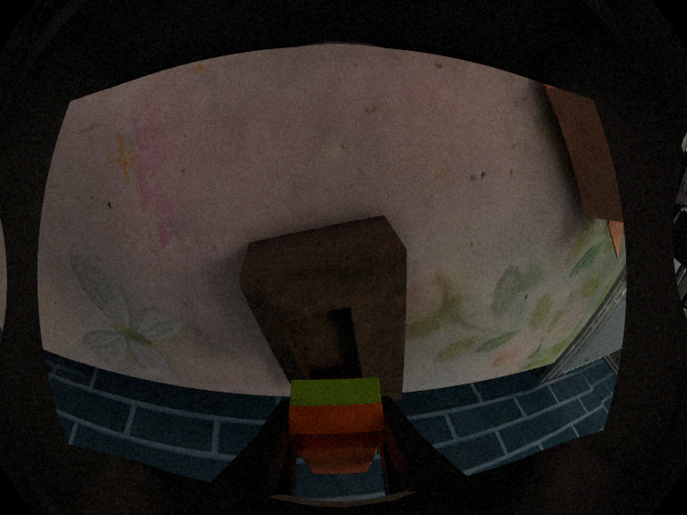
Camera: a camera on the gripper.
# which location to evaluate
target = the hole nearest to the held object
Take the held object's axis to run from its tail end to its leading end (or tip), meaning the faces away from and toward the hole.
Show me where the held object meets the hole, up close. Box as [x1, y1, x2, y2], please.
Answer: [190, 250, 440, 500]
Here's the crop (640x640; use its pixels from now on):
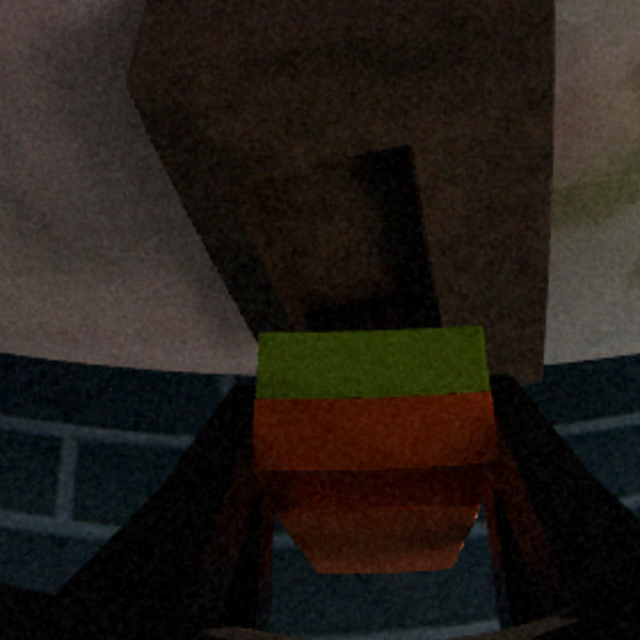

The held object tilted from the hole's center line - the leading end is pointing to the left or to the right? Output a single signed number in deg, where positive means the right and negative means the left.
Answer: +7

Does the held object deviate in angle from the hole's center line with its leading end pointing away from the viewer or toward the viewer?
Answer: toward

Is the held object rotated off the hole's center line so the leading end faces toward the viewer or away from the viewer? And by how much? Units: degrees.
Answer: toward, 4°

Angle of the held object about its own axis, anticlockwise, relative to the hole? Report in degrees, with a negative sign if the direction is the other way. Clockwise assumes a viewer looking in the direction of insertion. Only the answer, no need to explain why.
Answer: -7

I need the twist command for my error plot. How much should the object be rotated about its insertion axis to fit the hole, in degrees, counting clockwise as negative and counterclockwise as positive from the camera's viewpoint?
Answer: 7°
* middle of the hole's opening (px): (352, 273)
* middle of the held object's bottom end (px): (376, 411)
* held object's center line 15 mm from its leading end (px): (379, 493)
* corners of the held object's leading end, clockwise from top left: (258, 331), (483, 324), (453, 458), (307, 464)
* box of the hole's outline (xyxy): [226, 143, 444, 361]
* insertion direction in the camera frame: [-0.15, -0.54, 0.82]
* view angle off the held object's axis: 69°
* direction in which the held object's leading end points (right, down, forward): [-0.04, -0.60, 0.80]
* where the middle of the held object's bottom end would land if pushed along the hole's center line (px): (355, 277)
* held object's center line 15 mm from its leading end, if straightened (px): (389, 490)
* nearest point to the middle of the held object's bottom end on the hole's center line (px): (373, 408)
